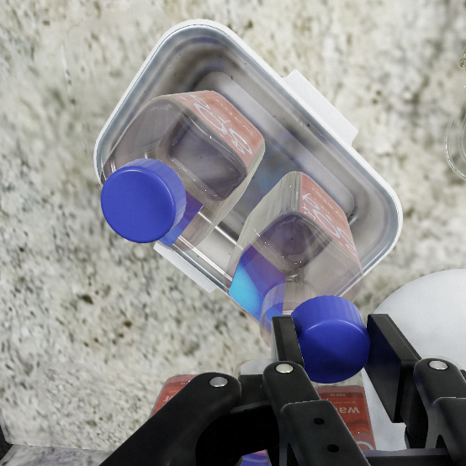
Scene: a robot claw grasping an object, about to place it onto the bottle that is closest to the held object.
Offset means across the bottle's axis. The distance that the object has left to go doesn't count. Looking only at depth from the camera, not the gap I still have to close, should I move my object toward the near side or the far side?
Toward the far side.
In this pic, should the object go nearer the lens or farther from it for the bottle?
Farther
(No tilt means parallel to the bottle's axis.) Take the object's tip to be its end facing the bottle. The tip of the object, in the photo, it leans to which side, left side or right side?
left
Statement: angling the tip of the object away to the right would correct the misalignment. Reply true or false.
true
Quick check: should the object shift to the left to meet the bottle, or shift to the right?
It should shift to the left.
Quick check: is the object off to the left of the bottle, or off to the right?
It's off to the right.
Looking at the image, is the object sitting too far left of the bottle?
No
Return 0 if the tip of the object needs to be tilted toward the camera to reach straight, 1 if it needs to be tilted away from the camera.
1
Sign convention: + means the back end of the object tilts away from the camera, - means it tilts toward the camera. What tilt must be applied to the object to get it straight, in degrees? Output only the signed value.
-6
